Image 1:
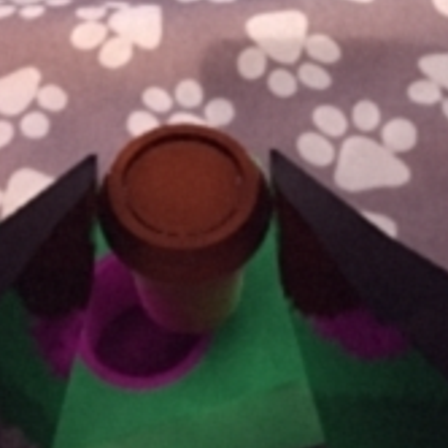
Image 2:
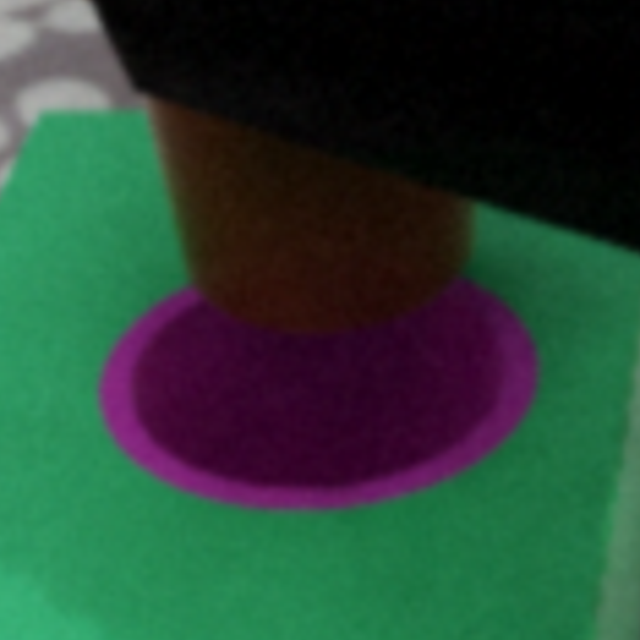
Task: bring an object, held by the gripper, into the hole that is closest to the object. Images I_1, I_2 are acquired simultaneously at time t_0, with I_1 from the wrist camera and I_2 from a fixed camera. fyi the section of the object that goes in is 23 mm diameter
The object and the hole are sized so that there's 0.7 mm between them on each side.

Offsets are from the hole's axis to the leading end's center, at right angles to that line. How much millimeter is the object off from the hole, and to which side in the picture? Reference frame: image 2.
1.6 mm to the right

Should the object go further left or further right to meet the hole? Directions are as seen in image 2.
left

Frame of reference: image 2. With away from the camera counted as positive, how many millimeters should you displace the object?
-9.9 mm

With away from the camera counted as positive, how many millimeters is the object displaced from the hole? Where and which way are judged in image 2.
9.9 mm
